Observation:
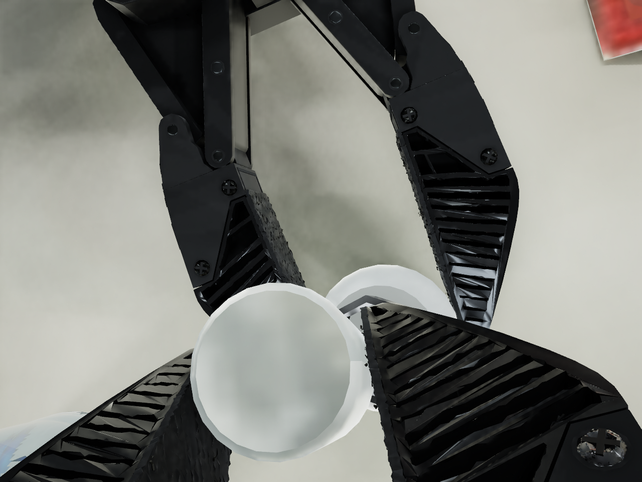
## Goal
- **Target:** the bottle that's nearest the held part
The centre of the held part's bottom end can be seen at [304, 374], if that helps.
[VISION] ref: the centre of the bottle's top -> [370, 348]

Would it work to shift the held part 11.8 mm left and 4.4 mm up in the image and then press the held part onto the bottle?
No. That move goes the wrong way. Tilt the held part's tail end 8° down in the image, pivoting on its leading end. Move the held part 11.8 mm right and 4.4 mm up in the image. Then push it straight on.
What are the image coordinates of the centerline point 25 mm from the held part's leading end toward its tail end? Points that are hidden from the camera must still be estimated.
[273, 369]
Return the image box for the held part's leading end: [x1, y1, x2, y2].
[236, 304, 374, 448]
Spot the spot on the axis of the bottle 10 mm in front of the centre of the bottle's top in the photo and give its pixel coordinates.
[365, 352]
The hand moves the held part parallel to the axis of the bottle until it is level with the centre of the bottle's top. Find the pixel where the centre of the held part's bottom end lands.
[313, 369]
